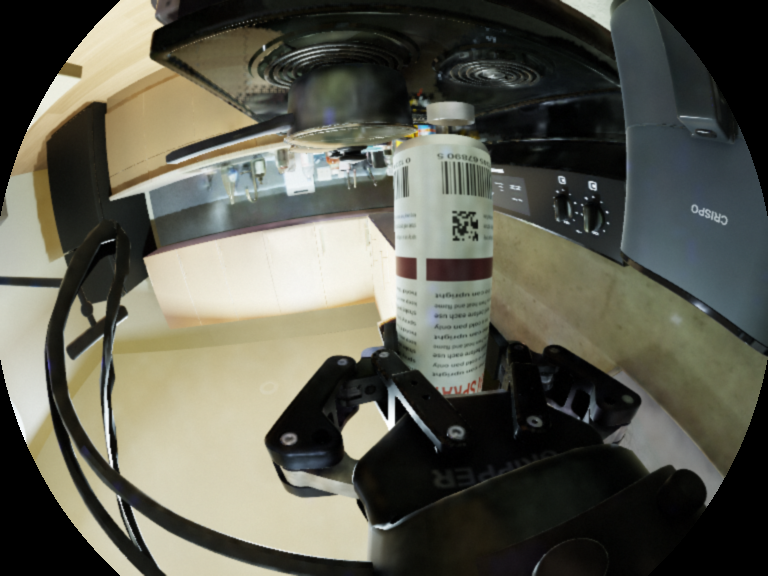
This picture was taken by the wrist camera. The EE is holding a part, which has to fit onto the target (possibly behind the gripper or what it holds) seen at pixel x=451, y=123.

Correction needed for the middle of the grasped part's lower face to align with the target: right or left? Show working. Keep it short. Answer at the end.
Leading end at (441, 149), target at (451, 123)
Gap along the axis ≈ 15.2 mm
Pushed straight on, it lands at (439, 123)
Its miss has a component of 11.2 px left
Scale that way ≈ 1.83 px/mm
Offset = 11.2 / 1.83 = 6.1 mm
Answer: right
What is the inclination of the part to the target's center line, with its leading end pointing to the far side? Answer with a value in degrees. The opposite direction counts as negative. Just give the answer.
15
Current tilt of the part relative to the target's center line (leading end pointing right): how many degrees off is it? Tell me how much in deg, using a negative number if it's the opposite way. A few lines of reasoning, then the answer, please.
Leading end at (441, 149)
50 mm back along its center line: (444, 238)
If it were straight, that would be at (442, 235)
The difference has a component of 1.8 px right
At about 1.77 px/mm, that's 1.8 / 1.77 = 1.0 mm
Its rear end leans asin(1.0 / 50) = 1° that way, so its leading end points left
Answer: -1
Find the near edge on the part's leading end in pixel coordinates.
(439, 133)
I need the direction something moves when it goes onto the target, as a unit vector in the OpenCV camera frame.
[-0.06, -0.90, -0.43]
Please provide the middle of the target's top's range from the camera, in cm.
15.6 cm
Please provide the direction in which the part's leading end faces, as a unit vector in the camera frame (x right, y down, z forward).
[-0.02, -0.98, -0.19]
